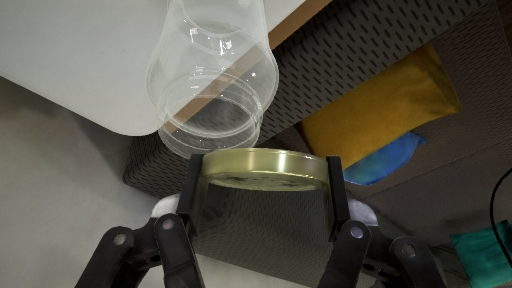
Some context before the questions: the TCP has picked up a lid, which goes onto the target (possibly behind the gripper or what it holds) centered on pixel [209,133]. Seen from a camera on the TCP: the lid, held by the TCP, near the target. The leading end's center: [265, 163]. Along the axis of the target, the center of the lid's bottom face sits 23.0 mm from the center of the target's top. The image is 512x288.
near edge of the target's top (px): [205, 93]
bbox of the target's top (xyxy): [156, 93, 260, 163]
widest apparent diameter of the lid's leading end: 125 px
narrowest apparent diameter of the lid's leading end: 26 px
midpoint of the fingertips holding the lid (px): [265, 158]
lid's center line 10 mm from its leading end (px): [264, 182]
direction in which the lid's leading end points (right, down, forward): [0.06, -0.96, 0.26]
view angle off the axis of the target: 48 deg
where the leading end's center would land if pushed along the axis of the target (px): [262, 131]
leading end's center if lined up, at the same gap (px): [207, 165]

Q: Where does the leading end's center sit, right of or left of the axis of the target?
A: right

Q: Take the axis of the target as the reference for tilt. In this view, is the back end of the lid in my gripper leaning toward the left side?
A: Yes

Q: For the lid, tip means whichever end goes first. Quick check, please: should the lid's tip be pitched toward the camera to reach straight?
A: No

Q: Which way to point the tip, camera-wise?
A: Away from the camera.
